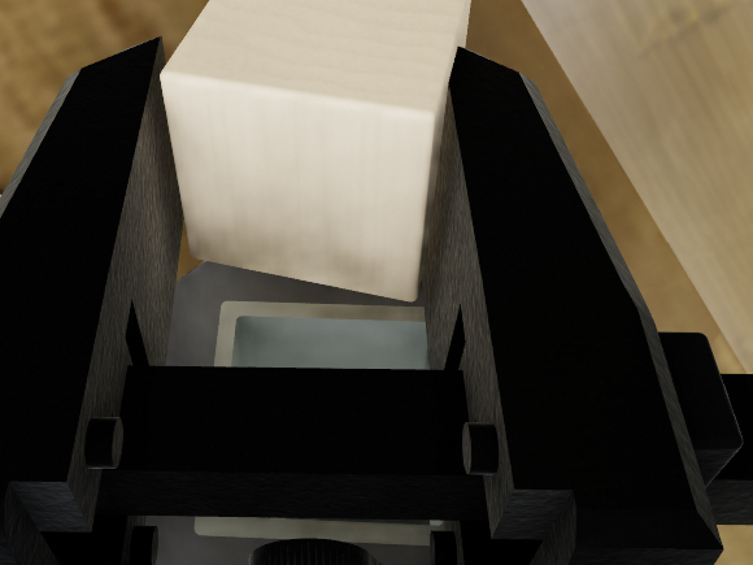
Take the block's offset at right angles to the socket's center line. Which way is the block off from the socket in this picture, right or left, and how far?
Left, 1 mm
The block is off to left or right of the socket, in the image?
Left
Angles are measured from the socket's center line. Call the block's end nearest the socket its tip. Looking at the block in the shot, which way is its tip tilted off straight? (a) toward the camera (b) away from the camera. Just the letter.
a
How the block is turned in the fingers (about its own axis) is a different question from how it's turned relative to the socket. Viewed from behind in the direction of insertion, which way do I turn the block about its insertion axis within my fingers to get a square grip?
Anticlockwise
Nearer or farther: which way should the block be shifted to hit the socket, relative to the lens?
Nearer
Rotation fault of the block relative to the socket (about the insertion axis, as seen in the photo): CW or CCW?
CW
